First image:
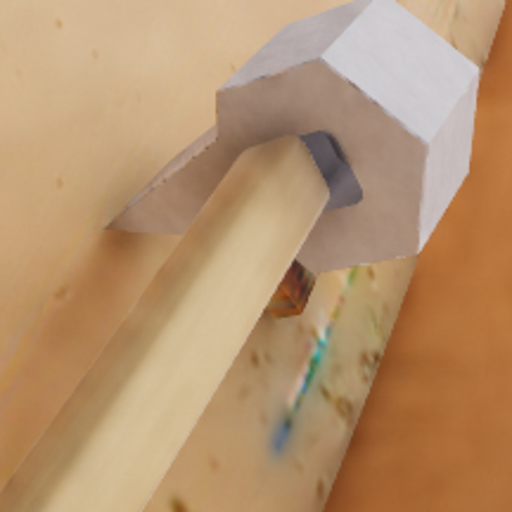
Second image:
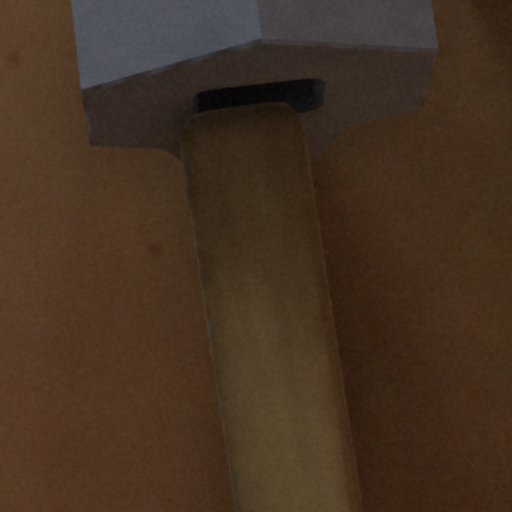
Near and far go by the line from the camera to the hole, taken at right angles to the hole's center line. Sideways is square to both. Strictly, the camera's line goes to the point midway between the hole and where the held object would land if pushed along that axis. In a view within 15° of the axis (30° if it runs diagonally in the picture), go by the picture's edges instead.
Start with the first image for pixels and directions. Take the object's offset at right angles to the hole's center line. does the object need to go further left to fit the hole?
no
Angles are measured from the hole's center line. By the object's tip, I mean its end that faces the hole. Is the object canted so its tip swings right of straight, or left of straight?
Left
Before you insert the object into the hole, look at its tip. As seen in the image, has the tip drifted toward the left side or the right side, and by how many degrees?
The left side, 4 degrees
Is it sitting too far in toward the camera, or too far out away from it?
Too far out away from it
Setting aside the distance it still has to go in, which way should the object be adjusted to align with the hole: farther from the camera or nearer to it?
Nearer
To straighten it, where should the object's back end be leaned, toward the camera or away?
It should be leaned away from the camera.
